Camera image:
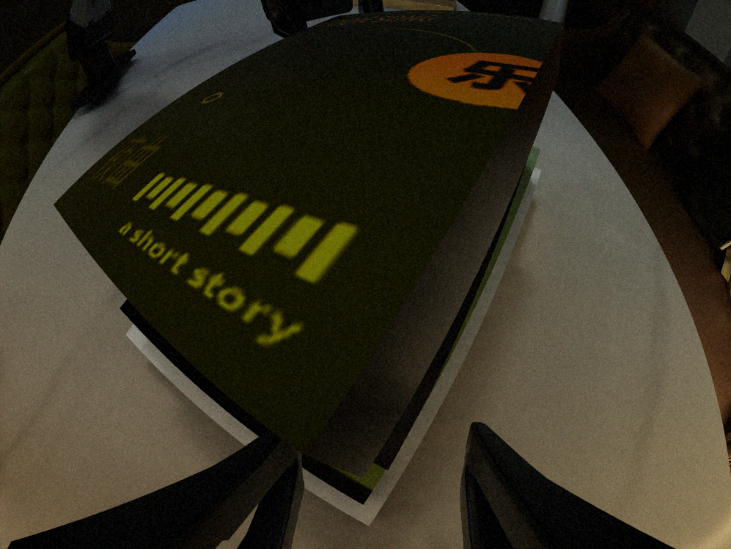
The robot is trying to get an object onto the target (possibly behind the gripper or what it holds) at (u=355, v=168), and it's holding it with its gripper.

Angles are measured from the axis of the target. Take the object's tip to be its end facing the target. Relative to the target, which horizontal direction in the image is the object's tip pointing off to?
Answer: Right

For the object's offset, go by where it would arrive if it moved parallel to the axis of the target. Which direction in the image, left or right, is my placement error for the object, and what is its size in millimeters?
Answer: Left, 2.1 mm

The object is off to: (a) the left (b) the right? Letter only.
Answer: a

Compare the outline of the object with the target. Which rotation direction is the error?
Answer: Clockwise

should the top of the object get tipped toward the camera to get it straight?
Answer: yes

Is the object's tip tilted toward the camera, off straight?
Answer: Yes.
